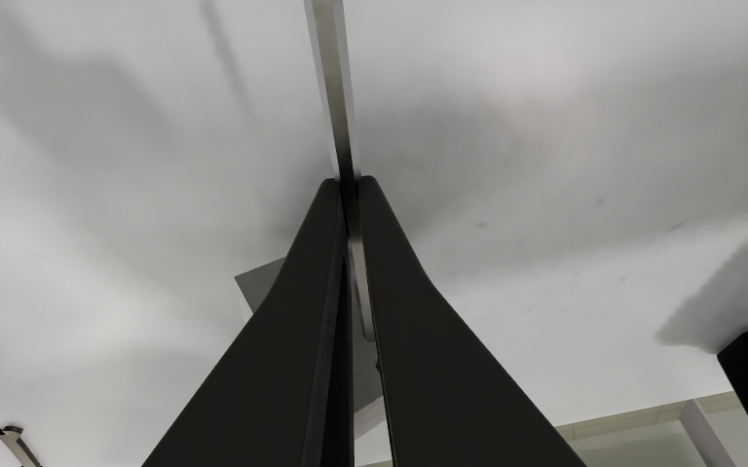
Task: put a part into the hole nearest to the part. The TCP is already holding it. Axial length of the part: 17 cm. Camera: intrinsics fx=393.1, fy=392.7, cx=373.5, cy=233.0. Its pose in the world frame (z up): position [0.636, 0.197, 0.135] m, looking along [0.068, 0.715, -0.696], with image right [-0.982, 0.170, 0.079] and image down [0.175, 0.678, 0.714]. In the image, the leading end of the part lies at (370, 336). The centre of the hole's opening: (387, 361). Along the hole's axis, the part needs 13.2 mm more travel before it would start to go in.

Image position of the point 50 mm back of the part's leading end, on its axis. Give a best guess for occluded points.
(358, 252)

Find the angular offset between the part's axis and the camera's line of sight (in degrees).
24°

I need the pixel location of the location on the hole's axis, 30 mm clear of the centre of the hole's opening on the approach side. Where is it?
(400, 316)

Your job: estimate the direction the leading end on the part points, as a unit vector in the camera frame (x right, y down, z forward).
[0.05, 0.61, 0.79]

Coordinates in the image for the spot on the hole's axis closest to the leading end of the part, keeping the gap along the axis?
(392, 343)

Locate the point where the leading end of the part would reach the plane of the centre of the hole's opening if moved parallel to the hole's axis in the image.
(366, 354)

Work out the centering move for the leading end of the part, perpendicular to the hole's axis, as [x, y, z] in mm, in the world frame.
[-7.1, 2.0, 2.9]

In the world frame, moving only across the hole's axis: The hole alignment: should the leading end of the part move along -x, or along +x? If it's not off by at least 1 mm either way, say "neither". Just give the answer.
-x

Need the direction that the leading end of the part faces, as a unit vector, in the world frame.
[0.11, 0.99, -0.11]

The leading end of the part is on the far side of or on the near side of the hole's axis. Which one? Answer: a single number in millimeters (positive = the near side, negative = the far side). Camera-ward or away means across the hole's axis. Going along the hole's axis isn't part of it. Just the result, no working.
-0.6

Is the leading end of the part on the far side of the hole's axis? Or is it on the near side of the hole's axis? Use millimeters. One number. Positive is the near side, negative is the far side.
-0.6

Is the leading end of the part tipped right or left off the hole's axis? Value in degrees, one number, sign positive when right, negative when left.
+7

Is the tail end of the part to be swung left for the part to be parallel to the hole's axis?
no

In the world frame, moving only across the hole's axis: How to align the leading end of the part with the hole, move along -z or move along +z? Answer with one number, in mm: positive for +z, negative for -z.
+2.9

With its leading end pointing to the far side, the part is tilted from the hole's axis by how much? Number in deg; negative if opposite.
+9

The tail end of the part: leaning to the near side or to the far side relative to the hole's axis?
near side
